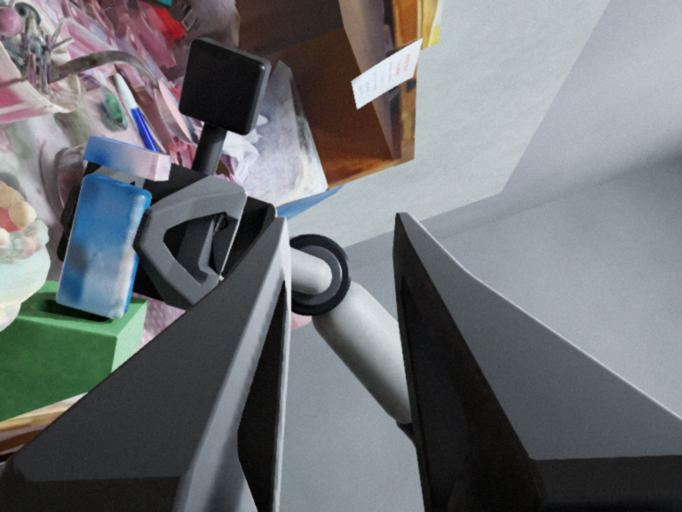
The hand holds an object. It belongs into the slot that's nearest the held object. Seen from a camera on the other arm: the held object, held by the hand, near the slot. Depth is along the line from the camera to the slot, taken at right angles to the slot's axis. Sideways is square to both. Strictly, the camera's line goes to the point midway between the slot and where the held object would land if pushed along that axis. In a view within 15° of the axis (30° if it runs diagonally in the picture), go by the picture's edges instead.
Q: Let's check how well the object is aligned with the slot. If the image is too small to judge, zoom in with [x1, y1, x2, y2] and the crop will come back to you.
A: [0, 90, 280, 370]
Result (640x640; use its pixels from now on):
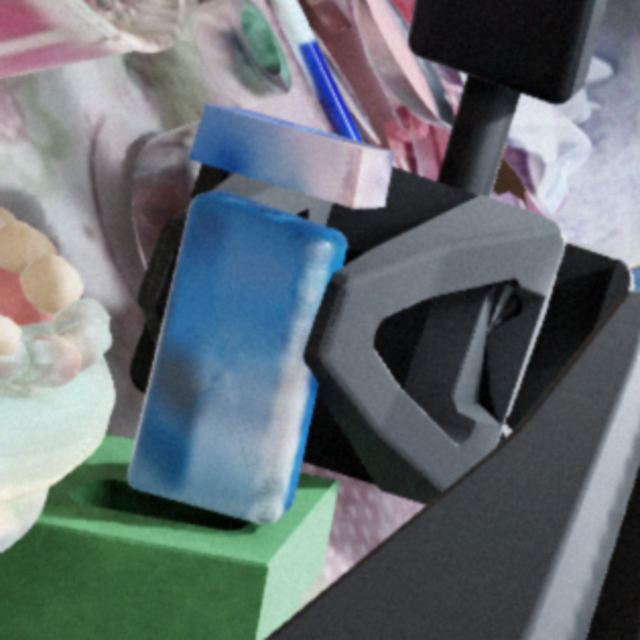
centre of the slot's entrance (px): [166, 504]
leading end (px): [208, 503]
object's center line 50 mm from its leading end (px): [263, 215]
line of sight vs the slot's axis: 68.7 degrees
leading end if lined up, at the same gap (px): [168, 493]
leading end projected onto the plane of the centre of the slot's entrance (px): [206, 514]
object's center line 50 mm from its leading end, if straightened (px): [257, 213]

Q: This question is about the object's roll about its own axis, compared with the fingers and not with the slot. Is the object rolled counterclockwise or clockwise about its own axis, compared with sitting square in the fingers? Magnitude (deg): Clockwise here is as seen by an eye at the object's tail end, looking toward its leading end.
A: clockwise, 1.4 degrees

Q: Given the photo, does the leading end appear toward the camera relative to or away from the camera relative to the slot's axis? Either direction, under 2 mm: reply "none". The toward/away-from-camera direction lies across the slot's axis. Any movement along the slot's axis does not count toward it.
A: toward

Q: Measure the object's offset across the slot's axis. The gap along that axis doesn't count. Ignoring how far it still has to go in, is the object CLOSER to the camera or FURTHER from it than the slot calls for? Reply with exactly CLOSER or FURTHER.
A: CLOSER

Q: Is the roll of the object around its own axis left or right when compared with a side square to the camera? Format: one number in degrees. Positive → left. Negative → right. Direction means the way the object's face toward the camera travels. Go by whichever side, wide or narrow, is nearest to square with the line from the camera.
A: 22.9

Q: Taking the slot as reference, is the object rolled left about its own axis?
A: yes

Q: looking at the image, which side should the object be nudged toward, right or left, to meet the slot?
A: left

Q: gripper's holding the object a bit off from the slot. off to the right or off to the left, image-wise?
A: to the right

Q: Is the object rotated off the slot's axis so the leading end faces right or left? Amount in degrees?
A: left, 1.1 degrees

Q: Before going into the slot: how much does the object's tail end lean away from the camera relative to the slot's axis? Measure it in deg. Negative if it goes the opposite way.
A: -0.9

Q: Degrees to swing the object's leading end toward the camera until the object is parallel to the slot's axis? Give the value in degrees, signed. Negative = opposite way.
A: 0.9
